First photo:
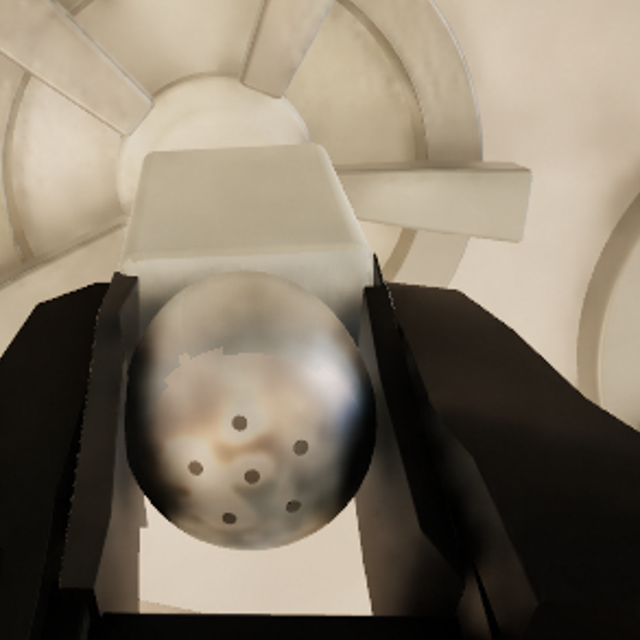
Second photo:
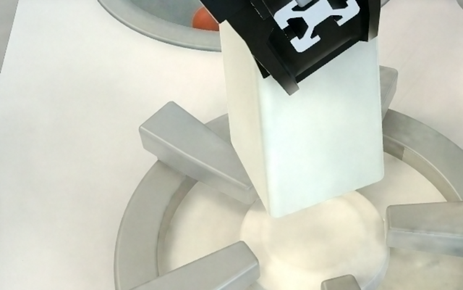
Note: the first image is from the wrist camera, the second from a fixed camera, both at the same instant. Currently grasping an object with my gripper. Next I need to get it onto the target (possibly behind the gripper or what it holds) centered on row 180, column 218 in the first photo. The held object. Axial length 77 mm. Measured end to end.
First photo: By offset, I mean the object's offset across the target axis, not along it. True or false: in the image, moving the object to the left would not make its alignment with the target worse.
True

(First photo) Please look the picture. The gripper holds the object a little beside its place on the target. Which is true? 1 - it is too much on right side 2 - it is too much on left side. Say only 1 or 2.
1

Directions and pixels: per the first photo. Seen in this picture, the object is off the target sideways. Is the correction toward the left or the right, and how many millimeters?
Toward the left, 1.1 mm

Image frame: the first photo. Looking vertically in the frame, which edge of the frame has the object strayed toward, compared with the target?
The bottom edge

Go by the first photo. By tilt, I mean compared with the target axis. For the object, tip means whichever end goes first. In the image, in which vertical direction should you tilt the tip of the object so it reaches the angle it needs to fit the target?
Down

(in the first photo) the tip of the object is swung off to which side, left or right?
right

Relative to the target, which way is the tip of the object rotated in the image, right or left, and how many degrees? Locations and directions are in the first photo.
Right, 4 degrees

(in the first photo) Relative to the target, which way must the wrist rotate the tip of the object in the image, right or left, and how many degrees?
Left, 4 degrees

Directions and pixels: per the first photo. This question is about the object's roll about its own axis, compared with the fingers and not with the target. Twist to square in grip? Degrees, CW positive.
+2°
